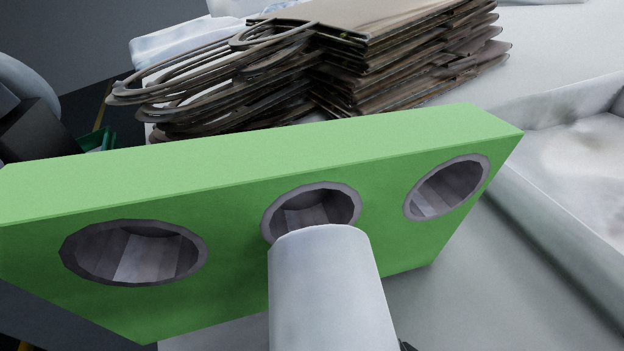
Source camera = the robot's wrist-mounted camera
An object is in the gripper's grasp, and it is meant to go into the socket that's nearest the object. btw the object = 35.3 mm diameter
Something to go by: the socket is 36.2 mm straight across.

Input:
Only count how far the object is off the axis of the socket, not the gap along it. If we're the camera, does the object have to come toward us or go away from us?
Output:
away from us

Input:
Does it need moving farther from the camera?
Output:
Yes.

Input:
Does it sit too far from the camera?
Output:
No.

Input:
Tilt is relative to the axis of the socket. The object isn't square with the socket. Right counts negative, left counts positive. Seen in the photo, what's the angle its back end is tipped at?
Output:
9°

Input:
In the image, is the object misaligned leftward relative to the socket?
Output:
Yes

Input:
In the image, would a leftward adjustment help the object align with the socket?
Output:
No

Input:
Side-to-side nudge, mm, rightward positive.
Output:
1 mm

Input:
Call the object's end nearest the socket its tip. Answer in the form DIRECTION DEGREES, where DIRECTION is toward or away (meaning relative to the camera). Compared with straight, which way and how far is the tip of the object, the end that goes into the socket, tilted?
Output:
toward 12
